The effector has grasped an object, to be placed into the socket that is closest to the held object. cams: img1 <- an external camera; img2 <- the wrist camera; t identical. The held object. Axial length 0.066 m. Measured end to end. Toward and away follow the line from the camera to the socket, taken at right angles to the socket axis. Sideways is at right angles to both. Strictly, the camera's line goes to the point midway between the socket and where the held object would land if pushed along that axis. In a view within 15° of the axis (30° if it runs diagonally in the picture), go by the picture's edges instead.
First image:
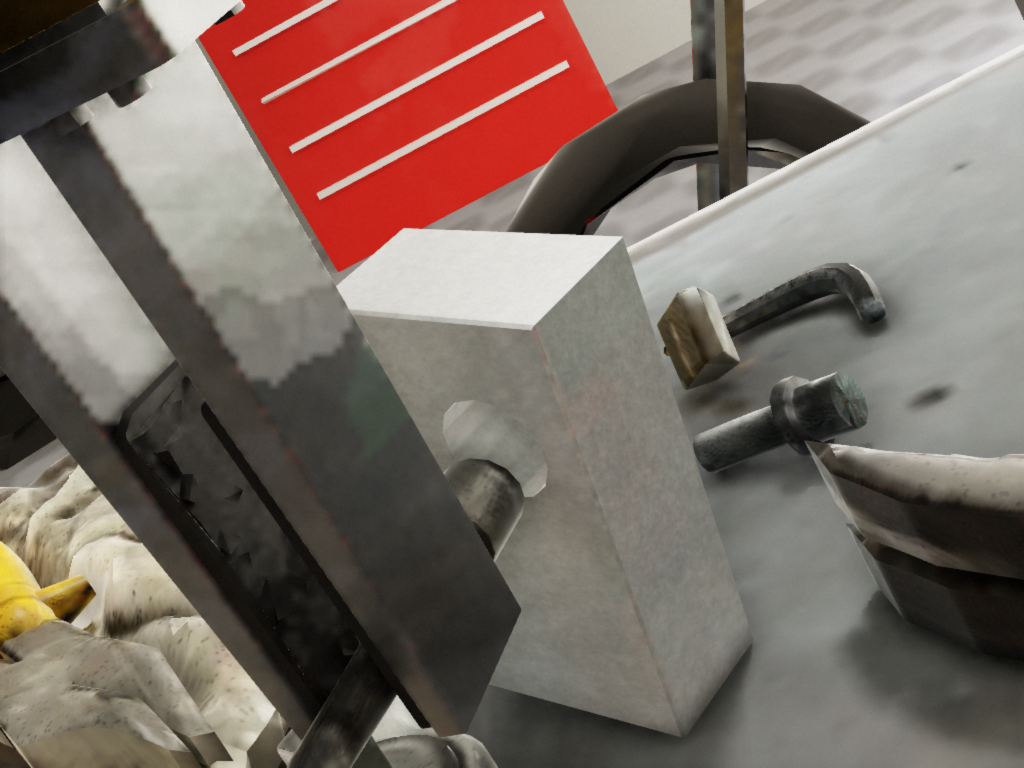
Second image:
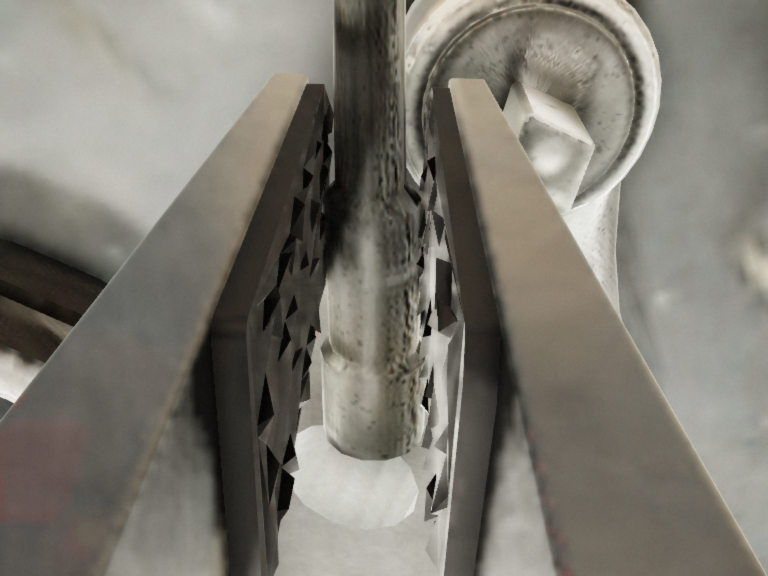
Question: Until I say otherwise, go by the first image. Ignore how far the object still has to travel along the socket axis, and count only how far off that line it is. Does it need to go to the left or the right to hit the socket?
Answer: left

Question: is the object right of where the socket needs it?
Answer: yes

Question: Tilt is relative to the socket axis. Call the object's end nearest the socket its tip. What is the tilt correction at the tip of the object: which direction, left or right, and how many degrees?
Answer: Right, 8°

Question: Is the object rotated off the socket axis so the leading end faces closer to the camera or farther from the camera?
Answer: farther

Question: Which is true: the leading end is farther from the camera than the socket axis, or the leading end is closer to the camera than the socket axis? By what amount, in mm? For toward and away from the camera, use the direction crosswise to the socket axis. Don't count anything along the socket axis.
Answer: 3.2 mm farther

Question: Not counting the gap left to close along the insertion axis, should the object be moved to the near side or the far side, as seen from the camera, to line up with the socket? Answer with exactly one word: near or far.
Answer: near
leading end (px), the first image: (481, 494)
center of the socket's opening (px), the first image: (494, 449)
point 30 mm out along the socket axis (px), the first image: (369, 580)
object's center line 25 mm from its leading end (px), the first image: (420, 596)
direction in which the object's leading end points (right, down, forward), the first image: [0.31, -0.50, 0.81]
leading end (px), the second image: (373, 427)
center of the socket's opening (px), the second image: (351, 473)
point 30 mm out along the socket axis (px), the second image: (431, 296)
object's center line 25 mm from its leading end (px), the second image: (372, 271)
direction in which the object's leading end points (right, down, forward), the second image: [0.00, 0.84, 0.55]
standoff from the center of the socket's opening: 5.1 mm
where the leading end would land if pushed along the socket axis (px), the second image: (361, 453)
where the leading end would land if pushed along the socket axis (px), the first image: (501, 472)
